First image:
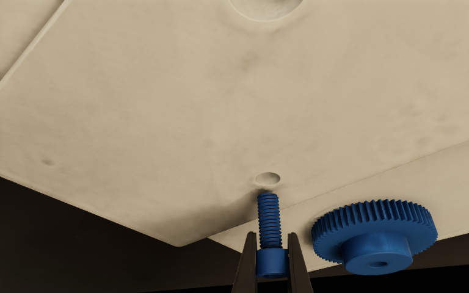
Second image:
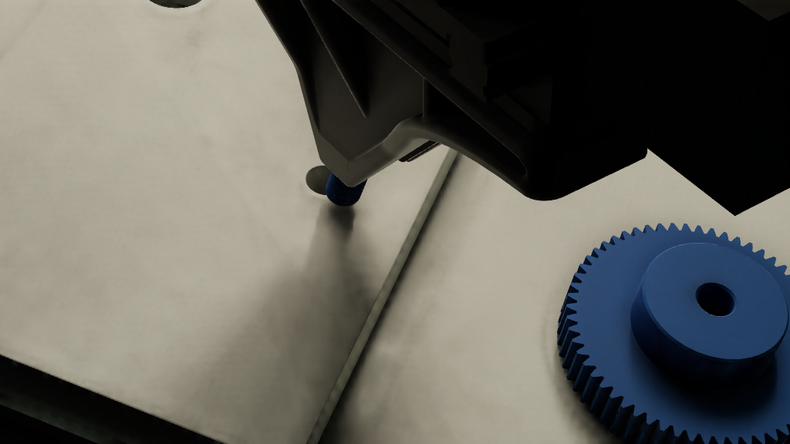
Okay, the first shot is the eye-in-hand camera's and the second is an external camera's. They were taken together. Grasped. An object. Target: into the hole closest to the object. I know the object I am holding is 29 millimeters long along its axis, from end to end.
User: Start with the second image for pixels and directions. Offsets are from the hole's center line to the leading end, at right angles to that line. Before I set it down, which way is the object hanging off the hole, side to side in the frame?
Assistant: Right
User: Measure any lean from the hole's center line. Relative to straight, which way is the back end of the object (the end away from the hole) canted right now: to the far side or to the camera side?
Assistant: Camera side
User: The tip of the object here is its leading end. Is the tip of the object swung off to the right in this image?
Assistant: No.
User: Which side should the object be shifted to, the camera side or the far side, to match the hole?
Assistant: The far side, 5.6 mm.
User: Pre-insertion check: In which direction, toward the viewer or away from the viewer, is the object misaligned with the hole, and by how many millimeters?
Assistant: Toward the viewer, 5.6 mm
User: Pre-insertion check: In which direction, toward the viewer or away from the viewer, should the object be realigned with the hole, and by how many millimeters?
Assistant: Away from the viewer, 5.6 mm
